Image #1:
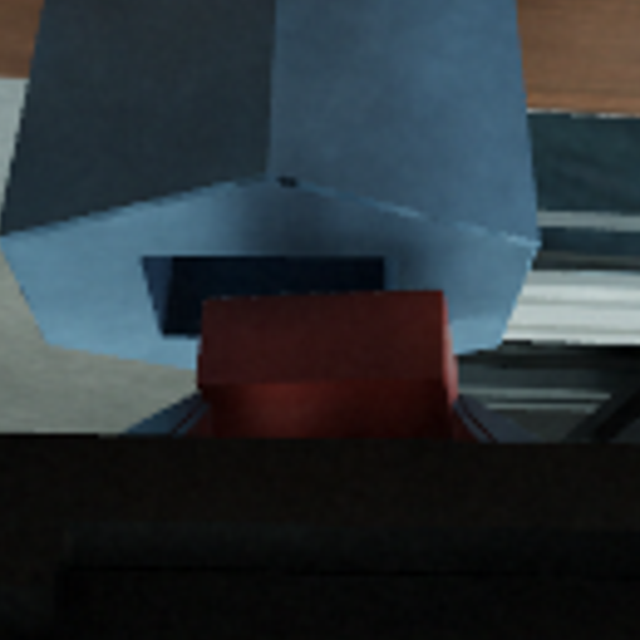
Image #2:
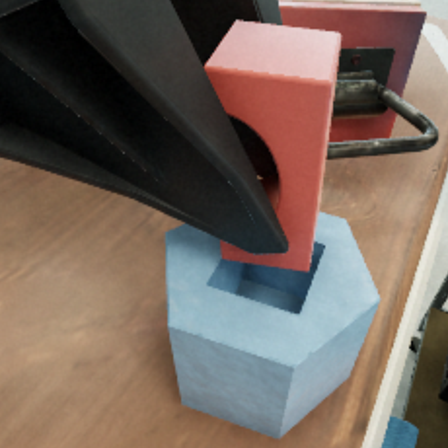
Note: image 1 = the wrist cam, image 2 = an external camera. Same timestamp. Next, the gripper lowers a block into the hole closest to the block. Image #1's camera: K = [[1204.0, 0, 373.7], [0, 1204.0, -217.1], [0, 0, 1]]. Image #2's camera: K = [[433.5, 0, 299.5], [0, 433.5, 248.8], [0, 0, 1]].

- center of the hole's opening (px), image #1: (272, 300)
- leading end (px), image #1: (337, 334)
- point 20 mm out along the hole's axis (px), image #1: (264, 473)
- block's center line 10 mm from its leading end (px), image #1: (334, 420)
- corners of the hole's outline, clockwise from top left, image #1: (139, 255), (400, 257), (387, 338), (160, 337)
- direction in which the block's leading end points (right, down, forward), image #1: [0.01, -0.71, 0.71]
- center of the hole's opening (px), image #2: (269, 263)
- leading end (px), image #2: (273, 234)
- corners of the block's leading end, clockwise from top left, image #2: (242, 201), (319, 212), (308, 273), (220, 260)
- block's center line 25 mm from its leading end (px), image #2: (274, 172)
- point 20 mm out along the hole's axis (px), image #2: (274, 218)
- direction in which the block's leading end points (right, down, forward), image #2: [-0.06, 0.69, 0.72]
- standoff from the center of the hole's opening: 4.9 mm
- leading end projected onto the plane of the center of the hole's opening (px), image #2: (272, 244)
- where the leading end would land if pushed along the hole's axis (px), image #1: (337, 295)
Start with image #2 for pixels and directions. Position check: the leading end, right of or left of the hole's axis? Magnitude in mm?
0.2 mm right
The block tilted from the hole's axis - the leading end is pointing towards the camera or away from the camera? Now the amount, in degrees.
0°
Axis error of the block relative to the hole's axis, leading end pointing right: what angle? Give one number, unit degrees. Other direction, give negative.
3
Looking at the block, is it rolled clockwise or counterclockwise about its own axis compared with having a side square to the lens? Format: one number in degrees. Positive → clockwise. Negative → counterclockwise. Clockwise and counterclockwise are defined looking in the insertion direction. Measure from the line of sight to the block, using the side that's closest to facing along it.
9
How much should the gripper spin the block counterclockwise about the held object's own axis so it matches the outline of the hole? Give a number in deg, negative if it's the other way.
-9
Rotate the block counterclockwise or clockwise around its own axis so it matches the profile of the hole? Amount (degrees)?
9° clockwise
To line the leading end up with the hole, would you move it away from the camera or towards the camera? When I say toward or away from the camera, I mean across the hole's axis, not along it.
towards
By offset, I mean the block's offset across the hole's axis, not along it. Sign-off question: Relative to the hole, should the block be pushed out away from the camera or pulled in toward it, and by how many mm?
In toward the camera, 8.6 mm
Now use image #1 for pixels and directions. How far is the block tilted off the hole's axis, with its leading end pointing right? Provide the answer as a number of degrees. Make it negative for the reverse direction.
1
